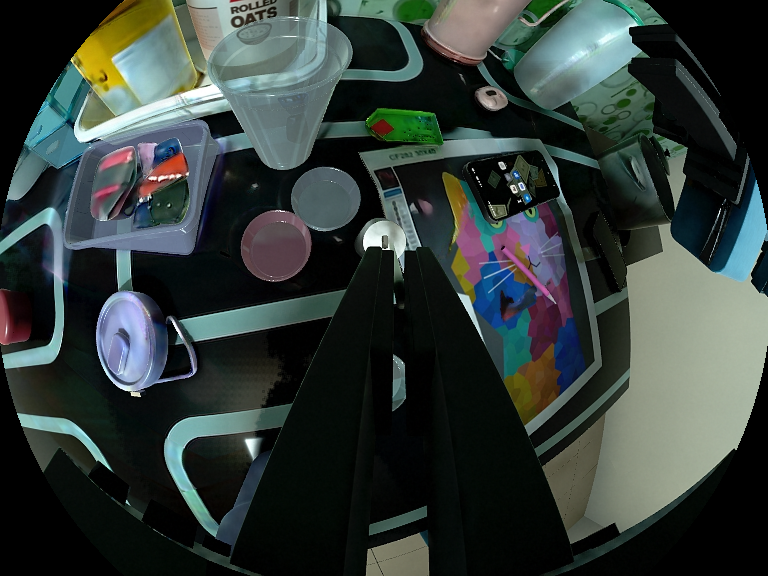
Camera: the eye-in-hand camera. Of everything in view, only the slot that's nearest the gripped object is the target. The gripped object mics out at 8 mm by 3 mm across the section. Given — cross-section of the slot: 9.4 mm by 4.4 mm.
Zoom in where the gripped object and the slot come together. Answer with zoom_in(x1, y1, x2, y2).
zoom_in(340, 200, 440, 300)
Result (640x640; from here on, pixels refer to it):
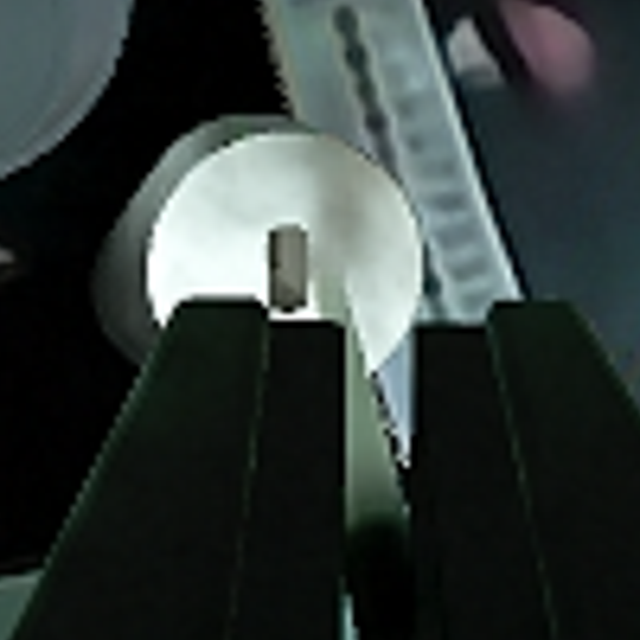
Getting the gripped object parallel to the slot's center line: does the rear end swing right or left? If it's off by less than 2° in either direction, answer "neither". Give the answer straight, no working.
Right
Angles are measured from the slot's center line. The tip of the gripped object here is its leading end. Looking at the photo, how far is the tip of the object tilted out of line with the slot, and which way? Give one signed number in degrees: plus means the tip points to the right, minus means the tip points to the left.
7°
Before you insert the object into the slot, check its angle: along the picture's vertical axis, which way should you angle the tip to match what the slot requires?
Up
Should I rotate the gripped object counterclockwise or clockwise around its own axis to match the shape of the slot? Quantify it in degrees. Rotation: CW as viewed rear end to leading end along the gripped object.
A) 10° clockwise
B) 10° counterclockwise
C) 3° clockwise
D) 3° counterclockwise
A
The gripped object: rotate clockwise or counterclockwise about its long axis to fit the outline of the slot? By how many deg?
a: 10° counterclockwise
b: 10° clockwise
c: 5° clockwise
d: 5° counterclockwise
b
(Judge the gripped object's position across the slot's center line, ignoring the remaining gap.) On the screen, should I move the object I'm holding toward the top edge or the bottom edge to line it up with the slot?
top
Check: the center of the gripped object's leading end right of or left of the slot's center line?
Right
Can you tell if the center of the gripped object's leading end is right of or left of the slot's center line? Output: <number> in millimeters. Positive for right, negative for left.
3.9
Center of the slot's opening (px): (287, 269)
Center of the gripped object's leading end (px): (333, 311)
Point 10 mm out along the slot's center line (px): (298, 283)
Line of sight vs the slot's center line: 10°
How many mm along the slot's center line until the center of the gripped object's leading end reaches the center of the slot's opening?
Hard to tell from nearly end-on: roughly 3 to 23 mm. A side view would settle it.
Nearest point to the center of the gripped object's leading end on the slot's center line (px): (295, 279)
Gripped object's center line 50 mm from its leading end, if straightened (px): (426, 421)
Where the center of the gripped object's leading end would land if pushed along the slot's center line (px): (323, 299)
